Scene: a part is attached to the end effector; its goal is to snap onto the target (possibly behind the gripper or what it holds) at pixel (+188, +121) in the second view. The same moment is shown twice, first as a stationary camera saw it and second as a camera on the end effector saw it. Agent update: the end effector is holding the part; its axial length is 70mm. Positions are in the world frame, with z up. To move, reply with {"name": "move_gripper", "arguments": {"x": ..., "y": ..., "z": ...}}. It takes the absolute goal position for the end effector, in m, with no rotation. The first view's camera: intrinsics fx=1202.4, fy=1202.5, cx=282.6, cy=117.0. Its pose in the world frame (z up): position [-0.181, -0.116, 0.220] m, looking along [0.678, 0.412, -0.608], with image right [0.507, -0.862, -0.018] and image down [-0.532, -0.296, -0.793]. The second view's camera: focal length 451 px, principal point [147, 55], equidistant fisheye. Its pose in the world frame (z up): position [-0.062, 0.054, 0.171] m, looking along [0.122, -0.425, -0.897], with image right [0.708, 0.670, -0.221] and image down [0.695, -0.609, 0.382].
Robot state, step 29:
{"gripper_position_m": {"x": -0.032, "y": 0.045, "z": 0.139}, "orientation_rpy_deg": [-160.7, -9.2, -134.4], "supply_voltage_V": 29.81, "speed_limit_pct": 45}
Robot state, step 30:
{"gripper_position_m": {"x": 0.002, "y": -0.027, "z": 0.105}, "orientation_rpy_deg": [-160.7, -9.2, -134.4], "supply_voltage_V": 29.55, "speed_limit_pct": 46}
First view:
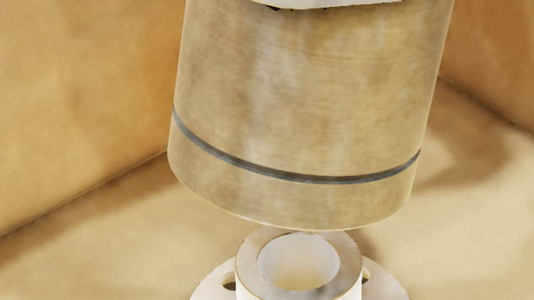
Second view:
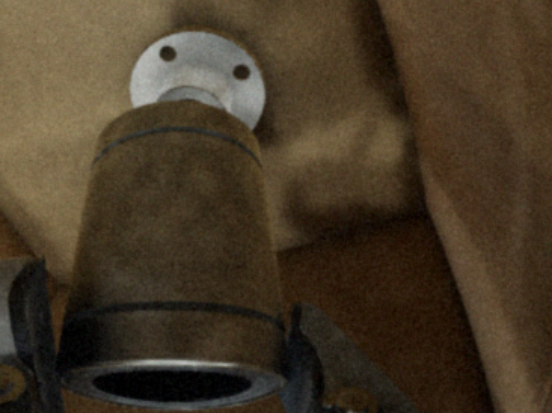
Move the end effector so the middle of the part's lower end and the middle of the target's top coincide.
{"name": "move_gripper", "arguments": {"x": 0.003, "y": -0.028, "z": 0.078}}
